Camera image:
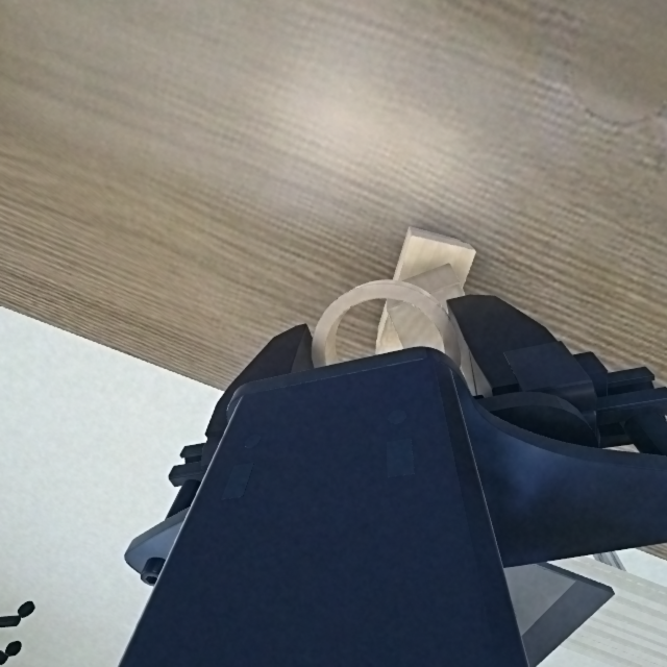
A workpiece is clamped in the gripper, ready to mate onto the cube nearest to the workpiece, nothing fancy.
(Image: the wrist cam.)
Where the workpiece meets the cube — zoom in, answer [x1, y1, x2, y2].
[230, 130, 580, 480]
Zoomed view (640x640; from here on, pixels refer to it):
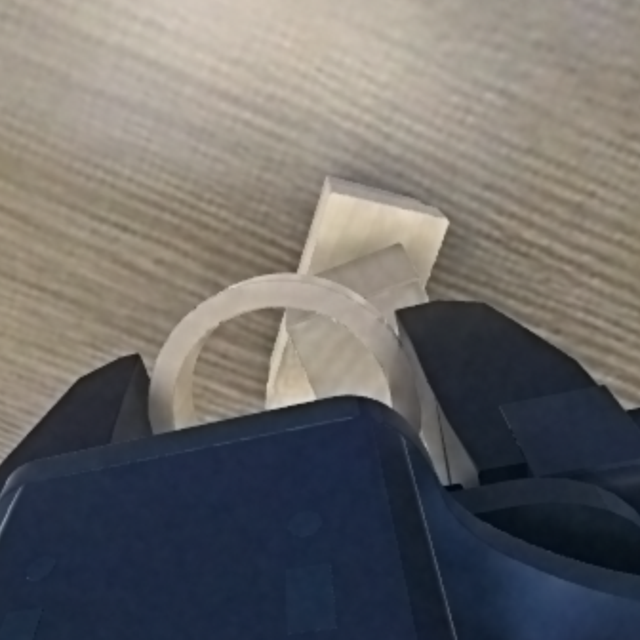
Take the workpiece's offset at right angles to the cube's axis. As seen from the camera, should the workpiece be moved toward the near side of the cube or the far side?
far
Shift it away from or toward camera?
Away
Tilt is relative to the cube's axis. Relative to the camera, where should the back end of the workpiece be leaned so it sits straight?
Away from the camera
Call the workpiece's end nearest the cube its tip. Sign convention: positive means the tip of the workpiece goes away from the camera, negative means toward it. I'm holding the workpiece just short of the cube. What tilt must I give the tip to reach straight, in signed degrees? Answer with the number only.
-12.3
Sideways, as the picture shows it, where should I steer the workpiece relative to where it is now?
Further right
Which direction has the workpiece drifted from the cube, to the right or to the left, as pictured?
It has drifted to the left.
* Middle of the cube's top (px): [373, 361]
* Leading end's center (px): [286, 392]
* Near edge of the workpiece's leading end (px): [270, 271]
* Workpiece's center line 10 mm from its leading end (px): [282, 406]
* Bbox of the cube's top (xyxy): [283, 274, 464, 438]
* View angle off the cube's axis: 22.9°
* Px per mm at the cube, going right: 4.9
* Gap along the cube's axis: 3.12 cm
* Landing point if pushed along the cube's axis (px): [287, 331]
